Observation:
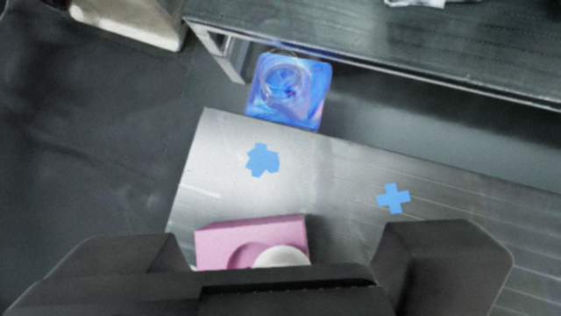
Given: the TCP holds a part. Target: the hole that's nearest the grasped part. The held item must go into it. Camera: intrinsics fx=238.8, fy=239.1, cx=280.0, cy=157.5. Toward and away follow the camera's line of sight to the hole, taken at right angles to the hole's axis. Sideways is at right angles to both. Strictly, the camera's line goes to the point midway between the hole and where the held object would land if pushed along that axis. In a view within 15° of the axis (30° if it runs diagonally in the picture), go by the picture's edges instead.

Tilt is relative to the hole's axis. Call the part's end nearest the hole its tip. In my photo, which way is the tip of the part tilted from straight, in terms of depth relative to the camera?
Toward the camera
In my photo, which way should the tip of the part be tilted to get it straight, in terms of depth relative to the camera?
Away from the camera
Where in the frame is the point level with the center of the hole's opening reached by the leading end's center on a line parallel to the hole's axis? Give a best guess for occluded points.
(283, 271)
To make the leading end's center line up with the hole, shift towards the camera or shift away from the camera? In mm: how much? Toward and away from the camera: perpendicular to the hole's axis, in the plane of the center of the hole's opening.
Away, 8.6 mm
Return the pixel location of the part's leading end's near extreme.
(293, 246)
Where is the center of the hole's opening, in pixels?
(256, 273)
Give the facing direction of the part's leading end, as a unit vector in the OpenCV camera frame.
[-0.02, -0.06, 1.00]
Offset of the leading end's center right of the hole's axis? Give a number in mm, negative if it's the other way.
16.8
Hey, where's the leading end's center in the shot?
(282, 274)
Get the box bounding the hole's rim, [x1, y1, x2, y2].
[226, 241, 286, 305]
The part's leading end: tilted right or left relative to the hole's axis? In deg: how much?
Left, 10°
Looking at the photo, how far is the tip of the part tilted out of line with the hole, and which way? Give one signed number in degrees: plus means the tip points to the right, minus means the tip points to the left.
-10°
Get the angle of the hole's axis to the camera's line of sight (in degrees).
24°
